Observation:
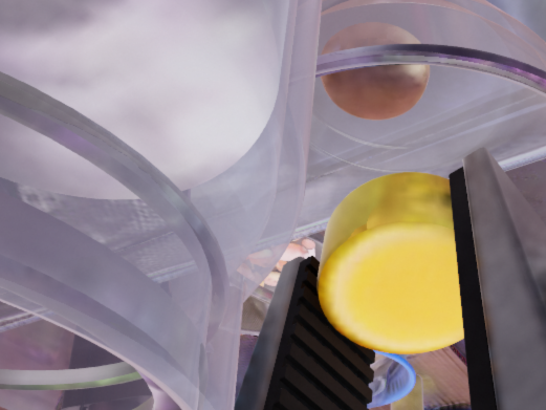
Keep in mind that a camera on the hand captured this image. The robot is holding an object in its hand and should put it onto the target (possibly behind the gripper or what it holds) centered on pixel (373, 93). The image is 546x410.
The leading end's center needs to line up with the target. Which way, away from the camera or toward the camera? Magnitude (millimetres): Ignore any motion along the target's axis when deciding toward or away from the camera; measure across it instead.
Toward, 8.5 mm
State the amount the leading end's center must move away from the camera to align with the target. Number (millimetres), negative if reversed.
-8.5
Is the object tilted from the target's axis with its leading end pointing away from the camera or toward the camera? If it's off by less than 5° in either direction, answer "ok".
Away
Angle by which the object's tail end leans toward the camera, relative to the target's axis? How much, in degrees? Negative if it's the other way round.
15
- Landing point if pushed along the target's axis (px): (402, 120)
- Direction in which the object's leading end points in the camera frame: [-0.01, -0.53, 0.85]
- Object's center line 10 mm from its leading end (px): (409, 277)
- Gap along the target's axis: 32.1 mm
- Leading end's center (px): (406, 239)
